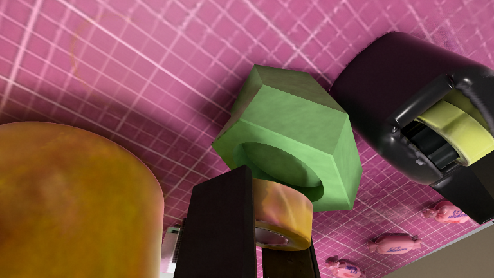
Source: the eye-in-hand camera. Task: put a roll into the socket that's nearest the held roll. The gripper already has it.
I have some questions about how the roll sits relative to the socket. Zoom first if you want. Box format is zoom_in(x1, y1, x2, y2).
zoom_in(190, 90, 350, 250)
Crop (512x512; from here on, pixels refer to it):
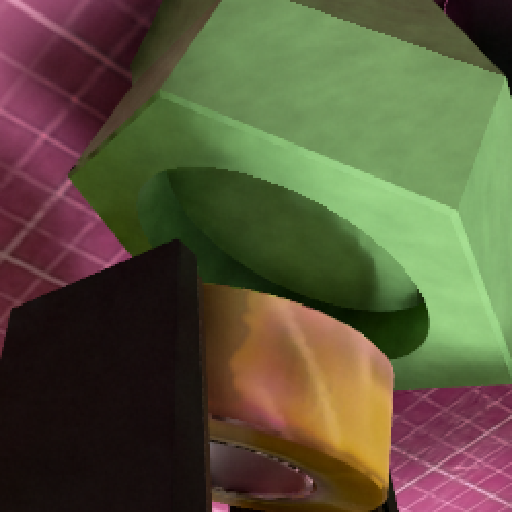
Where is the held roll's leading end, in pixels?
(233,353)
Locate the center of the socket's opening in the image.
(272,272)
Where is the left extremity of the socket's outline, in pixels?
(136,201)
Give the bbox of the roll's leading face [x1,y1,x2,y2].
[84, 279, 393, 410]
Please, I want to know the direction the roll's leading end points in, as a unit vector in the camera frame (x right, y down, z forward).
[0.21, -0.80, 0.56]
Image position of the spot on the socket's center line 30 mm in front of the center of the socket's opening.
(177,462)
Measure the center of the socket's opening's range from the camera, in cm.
11.3 cm
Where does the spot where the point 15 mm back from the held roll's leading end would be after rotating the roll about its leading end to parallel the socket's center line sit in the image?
(185,449)
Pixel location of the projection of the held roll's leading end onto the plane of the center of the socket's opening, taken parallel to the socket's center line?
(267,284)
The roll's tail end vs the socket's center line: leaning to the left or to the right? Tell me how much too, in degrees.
Right, 15°
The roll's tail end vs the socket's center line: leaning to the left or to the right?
Right
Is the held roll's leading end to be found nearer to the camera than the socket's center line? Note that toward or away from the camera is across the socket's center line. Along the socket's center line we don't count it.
No
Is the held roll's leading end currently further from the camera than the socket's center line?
Yes
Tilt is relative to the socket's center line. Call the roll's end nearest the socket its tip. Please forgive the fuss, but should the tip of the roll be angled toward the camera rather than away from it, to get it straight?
Yes
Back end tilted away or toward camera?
toward
